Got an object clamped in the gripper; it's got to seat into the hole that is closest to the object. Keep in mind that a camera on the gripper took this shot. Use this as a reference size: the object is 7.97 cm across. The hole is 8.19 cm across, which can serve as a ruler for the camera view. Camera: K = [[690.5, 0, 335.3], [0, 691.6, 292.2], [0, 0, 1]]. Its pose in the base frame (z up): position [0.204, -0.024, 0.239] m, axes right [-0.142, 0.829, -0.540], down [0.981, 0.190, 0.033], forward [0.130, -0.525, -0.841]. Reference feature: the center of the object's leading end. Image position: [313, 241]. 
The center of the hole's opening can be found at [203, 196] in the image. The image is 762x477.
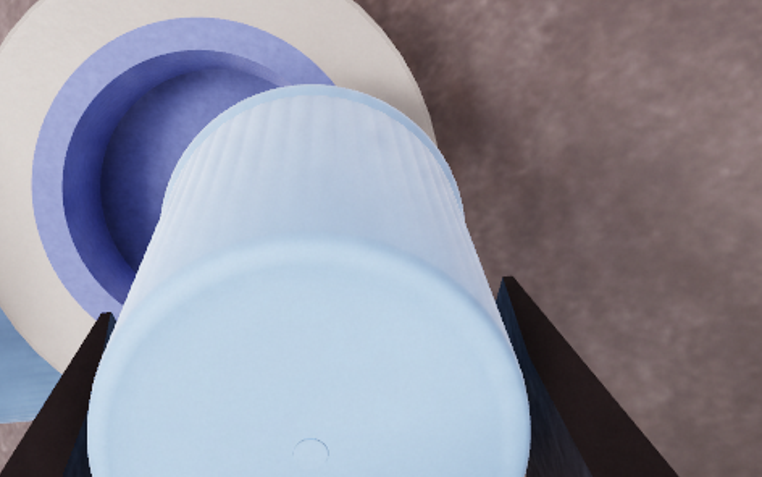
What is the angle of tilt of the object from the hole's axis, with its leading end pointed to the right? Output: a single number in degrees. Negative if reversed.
0

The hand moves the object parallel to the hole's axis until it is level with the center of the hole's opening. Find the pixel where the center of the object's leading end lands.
[314, 234]

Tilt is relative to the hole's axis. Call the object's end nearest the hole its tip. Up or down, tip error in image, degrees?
Up 9°

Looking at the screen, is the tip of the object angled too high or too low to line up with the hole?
Too high

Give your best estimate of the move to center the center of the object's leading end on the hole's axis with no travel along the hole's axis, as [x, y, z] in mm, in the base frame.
[-6.5, -27.4, 19.3]

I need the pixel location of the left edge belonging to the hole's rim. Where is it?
[62, 196]

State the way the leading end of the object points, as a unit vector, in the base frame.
[-0.19, -0.58, -0.79]

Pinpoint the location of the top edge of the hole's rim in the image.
[199, 49]

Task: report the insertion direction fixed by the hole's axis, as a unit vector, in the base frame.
[-0.03, -0.57, -0.82]

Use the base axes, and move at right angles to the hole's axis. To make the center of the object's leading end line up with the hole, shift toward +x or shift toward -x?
-x

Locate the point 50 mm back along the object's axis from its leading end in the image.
[312, 305]

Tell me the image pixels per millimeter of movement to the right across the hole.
3.4

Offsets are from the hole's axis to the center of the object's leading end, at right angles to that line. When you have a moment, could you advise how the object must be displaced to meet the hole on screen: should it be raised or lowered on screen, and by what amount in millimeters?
Raised, 11 mm

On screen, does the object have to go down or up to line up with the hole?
Up

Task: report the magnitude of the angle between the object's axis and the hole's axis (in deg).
9 deg
